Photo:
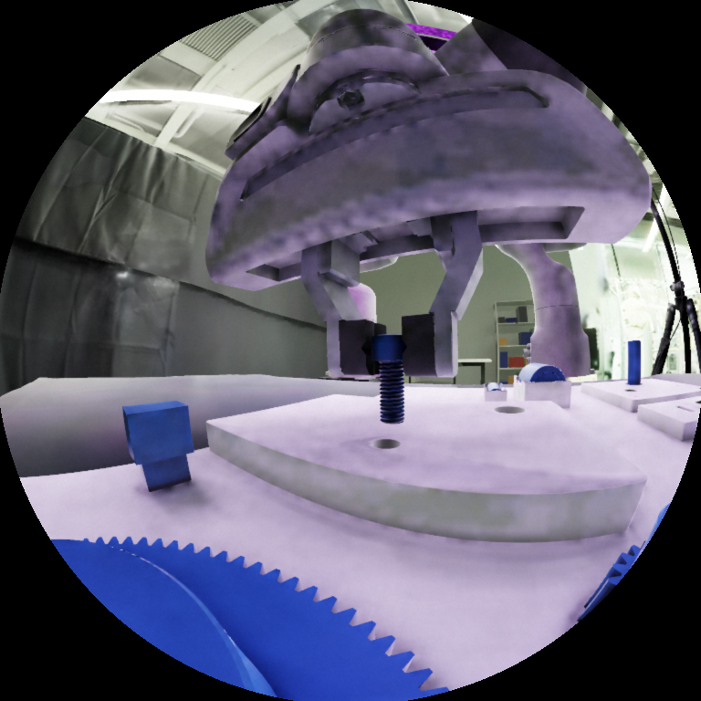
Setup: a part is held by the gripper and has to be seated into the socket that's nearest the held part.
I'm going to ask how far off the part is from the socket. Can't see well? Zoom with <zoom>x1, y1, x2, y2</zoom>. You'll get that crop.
<zoom>310, 330, 460, 480</zoom>
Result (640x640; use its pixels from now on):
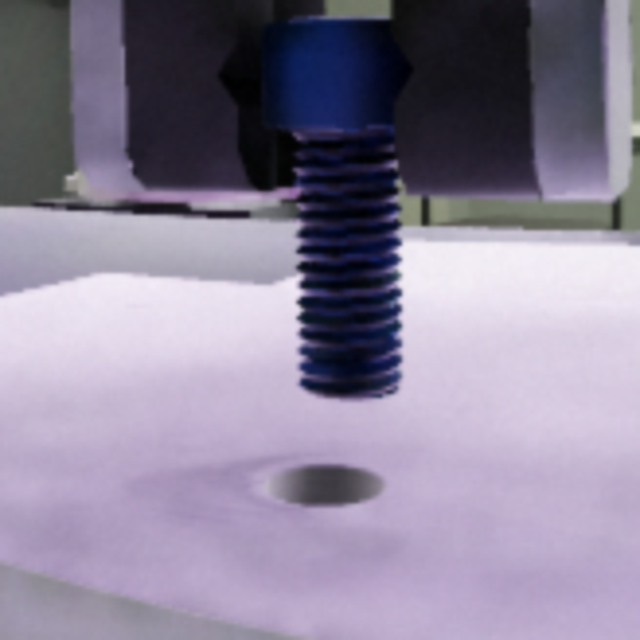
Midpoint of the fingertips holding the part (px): (357, 207)
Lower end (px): (350, 387)
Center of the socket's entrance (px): (324, 483)
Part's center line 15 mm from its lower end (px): (351, 195)
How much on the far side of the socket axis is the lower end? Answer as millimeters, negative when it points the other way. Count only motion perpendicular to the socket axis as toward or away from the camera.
4.0
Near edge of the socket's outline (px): (323, 505)
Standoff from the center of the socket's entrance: 6.5 mm
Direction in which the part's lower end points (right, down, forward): [0.01, 1.00, -0.01]
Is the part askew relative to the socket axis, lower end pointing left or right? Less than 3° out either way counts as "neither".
neither
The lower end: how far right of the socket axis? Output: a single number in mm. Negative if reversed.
1.8
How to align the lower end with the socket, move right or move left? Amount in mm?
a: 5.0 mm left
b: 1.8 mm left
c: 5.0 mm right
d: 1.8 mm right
b
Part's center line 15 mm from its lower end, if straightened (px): (351, 195)
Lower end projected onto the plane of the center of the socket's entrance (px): (348, 466)
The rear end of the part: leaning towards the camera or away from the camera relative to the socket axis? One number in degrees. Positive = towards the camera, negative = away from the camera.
1
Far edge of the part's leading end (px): (349, 373)
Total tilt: 1°
